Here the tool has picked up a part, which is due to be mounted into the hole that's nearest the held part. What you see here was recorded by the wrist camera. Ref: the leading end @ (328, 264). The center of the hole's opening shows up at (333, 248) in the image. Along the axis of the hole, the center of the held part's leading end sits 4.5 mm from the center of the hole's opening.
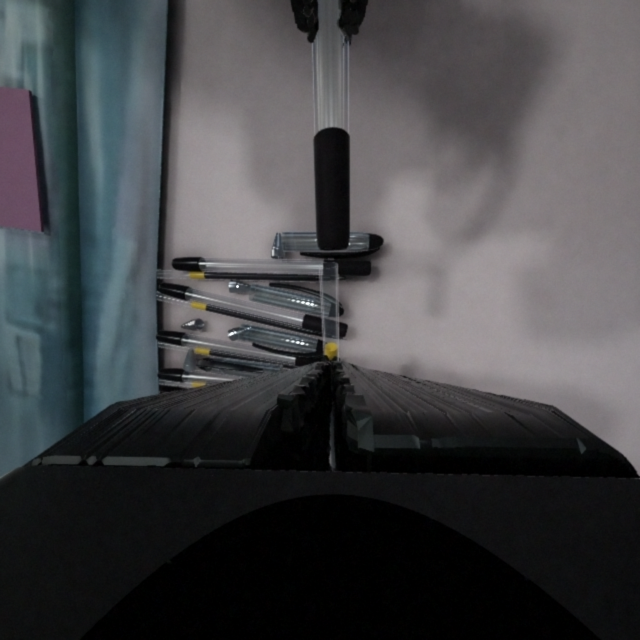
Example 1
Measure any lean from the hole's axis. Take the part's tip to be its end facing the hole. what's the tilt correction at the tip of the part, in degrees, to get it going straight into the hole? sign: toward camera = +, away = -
-20°

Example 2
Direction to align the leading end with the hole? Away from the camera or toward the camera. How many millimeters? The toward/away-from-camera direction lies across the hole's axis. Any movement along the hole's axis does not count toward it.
Hard to tell from this view: somewhere between 7.0 mm toward and 15.0 mm away. A closer look or another angle would help.

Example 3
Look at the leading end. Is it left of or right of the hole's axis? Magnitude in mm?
left, 1.5 mm

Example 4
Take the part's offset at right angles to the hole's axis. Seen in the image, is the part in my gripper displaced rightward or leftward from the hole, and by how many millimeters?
Leftward, 1.5 mm
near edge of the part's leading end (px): (328, 268)
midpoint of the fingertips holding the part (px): (332, 376)
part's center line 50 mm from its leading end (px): (332, 382)
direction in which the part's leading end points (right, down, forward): [-0.05, -0.83, -0.55]
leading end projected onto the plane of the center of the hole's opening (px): (327, 249)
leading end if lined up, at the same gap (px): (333, 264)
